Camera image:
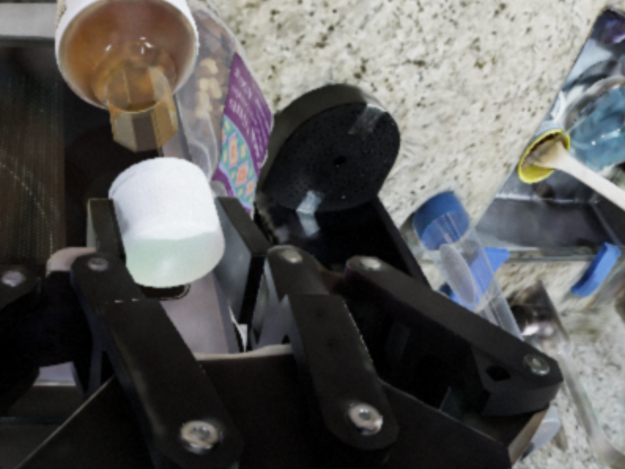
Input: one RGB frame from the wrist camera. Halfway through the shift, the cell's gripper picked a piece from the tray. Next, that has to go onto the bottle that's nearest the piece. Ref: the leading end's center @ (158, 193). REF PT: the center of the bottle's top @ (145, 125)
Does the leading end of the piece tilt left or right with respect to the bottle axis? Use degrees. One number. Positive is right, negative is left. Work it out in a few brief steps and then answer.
Leading end at (158, 193)
20 mm back along its center line: (166, 246)
If it were straight, that would be at (167, 244)
The difference has a component of 1.8 px left
At about 3.6 px/mm, that's 1.8 / 3.6 = 0.5 mm
Its back end leans asin(0.5 / 20) = 1° that way, so its leading end points right
Answer: 1
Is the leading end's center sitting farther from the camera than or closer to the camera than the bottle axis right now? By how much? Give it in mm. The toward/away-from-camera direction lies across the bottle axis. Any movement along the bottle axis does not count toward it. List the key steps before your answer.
Leading end at (158, 193), bottle at (145, 125)
Gap along the axis ≈ 44.0 mm
Pushed straight on, it lands at (140, 107)
Its miss has a component of 18.3 px closer to the camera
Scale that way ≈ 2.2 px/mm
Offset = 18.3 / 2.2 = 8.3 mm
Answer: Closer, 8.3 mm
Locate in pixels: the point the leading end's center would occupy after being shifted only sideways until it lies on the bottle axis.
(162, 212)
